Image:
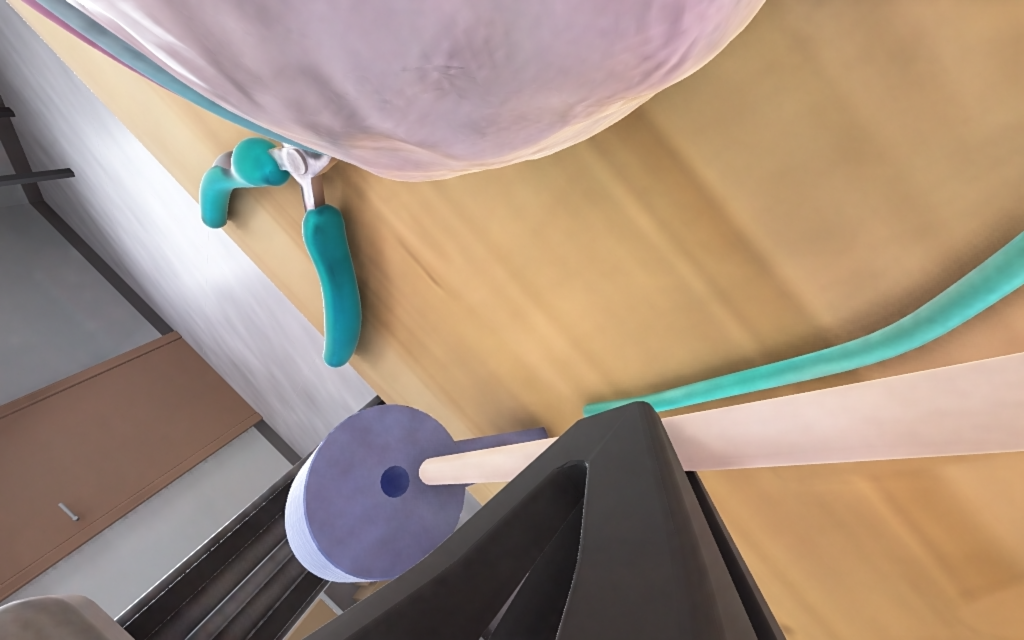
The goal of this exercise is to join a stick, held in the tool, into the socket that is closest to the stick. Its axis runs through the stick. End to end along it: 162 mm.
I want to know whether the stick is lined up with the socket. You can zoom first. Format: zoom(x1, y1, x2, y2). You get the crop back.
zoom(370, 390, 500, 520)
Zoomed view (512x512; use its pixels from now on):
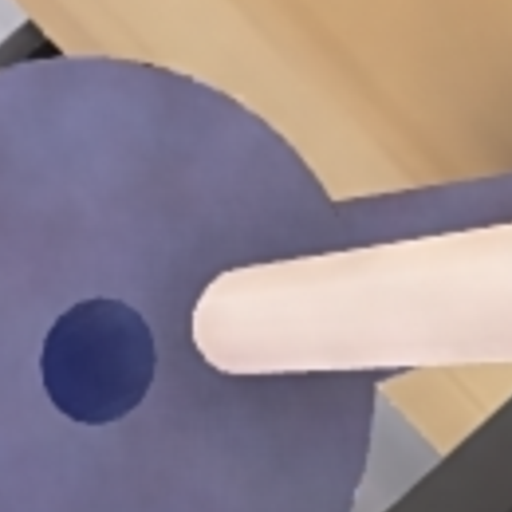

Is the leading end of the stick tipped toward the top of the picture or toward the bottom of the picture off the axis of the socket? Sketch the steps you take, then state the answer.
Leading end at (222, 322)
30 mm back along its center line: (418, 297)
If it were straight, that would be at (402, 225)
The difference has a component of 70.8 px toward the bottom of the picture
At about 15.63 px/mm, that's 70.8 / 15.63 = 4.5 mm
Its rear end leans asin(4.5 / 30) = 9° that way, so its leading end points toward the top of the picture
So: Up

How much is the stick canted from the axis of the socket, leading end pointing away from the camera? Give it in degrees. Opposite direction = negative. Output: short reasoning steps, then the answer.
Leading end at (222, 322)
30 mm back along its center line: (418, 297)
If it were straight, that would be at (402, 225)
The difference has a component of 14.0 px nearer to the camera
At about 13.19 px/mm, that's 14.0 / 13.19 = 1.1 mm
Its rear end leans asin(1.1 / 30) = 2° that way, so its leading end points further from the camera
So: +2

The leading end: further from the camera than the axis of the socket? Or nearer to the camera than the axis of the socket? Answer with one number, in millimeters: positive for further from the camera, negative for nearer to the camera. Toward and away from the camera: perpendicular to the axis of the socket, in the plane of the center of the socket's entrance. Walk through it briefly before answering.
Leading end at (222, 322), socket at (99, 359)
Gap along the axis ≈ 9.8 mm
Pushed straight in, it lands at (176, 347)
Its miss has a component of 76.1 px further from the camera
Scale that way ≈ 12.1 px/mm
Offset = 76.1 / 12.1 = 6.3 mm
So: +6.3

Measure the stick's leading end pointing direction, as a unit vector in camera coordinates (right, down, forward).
[-0.60, 0.36, 0.71]
